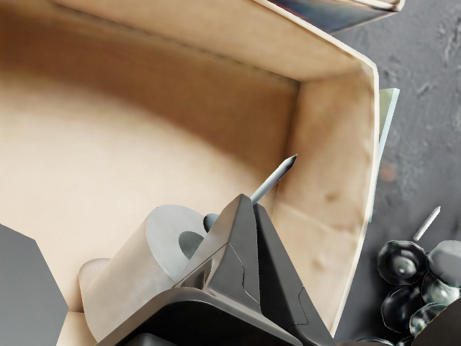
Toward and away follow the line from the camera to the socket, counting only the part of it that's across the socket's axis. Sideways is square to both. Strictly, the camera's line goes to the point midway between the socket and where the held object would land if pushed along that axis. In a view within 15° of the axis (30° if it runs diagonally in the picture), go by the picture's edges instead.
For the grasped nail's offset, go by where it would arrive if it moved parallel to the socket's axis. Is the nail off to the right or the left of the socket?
It's off to the right.
